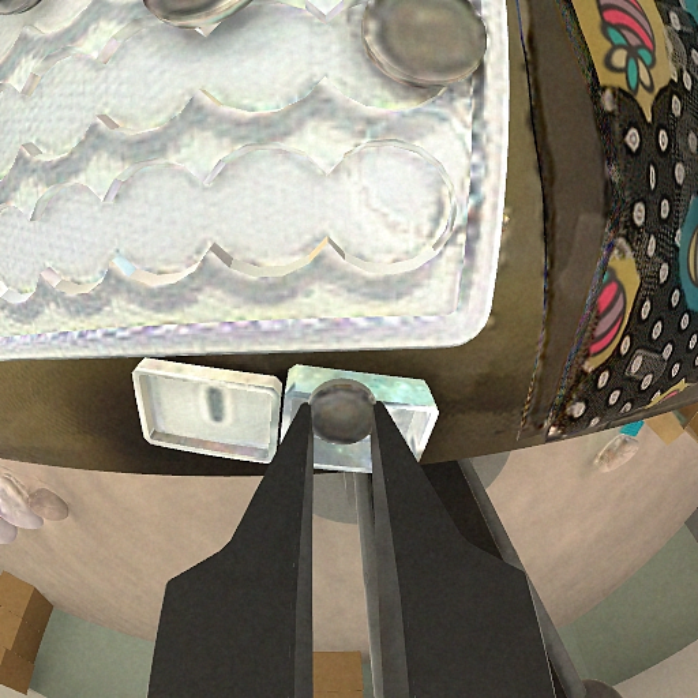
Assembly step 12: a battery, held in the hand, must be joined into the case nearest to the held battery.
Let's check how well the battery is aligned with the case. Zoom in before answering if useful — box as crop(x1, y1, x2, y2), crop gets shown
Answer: crop(130, 230, 430, 530)
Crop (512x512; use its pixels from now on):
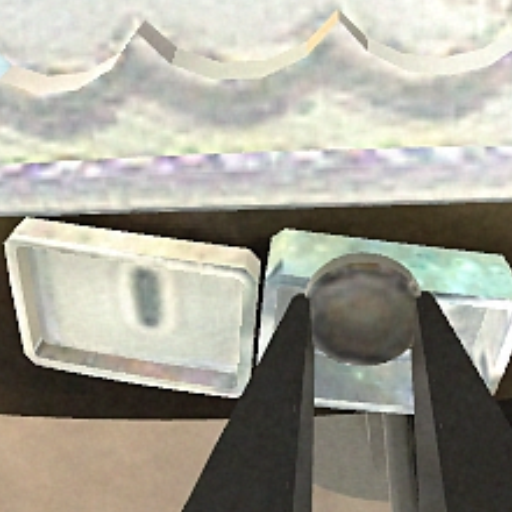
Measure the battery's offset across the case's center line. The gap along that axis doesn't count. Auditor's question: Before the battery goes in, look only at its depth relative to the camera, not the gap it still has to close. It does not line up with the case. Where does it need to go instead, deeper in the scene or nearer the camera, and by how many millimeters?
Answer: Deeper in the scene, 8.4 mm
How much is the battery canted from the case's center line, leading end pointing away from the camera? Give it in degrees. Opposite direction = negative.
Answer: 7
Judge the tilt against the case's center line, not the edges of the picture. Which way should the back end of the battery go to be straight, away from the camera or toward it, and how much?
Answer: Away from the camera, 7 degrees.
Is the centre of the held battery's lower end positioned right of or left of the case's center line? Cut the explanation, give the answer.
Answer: left
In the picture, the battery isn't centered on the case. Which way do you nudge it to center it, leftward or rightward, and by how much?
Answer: Rightward, 2.0 mm
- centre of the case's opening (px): (387,355)
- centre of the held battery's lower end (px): (362,301)
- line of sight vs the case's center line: 43°
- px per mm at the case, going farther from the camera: 6.8
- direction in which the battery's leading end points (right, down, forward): [-0.03, -0.37, 0.93]
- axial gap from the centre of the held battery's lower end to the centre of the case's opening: 1.2 mm
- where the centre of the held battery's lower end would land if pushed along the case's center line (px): (362,294)
